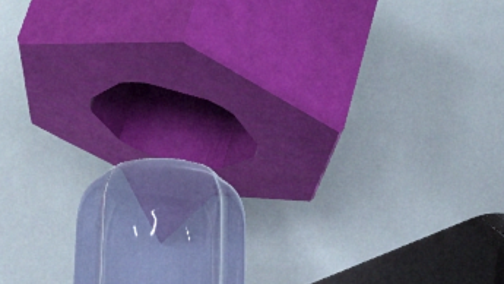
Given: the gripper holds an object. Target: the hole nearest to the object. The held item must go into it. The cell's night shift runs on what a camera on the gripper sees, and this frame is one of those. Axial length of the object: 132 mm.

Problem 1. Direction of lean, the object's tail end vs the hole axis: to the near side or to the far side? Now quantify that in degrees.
Near side, 3°
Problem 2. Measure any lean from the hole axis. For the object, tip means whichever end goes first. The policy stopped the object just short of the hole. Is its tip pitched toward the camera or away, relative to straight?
Its tip is pitched away from the camera.
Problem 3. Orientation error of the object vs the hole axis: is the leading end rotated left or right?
Left
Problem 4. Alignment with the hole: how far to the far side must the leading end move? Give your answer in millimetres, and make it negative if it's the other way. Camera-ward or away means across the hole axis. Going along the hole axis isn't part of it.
+6.4
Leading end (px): [162, 173]
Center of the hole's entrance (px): [173, 127]
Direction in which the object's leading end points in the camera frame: [0.03, -0.94, 0.34]
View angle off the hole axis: 66°
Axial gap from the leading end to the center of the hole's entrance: 8.7 mm
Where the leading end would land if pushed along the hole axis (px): [183, 106]
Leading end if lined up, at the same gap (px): [153, 192]
